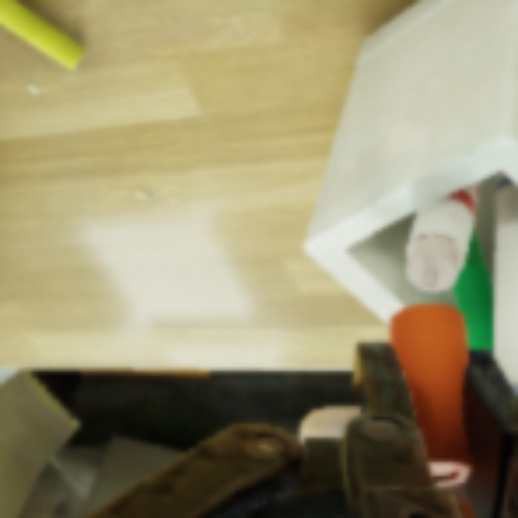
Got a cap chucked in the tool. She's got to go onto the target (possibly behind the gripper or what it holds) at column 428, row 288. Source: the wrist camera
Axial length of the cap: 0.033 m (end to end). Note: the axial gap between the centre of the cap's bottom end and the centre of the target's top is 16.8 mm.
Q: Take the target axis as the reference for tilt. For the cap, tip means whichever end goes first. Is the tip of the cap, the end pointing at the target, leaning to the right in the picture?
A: No
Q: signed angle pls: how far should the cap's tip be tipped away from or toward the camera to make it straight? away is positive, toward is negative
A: +8°
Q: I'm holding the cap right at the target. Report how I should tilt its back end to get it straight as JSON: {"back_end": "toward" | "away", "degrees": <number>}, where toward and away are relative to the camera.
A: {"back_end": "toward", "degrees": 8}
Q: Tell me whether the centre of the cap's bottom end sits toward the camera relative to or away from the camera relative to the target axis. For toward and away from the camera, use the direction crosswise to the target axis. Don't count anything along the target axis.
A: toward
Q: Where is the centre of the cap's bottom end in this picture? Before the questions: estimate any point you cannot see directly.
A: [426, 321]
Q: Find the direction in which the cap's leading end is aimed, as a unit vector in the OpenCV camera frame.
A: [0.02, -0.85, 0.52]
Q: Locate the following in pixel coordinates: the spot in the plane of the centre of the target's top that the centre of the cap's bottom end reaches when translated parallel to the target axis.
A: [436, 262]
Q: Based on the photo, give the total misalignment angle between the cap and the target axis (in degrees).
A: 14 degrees
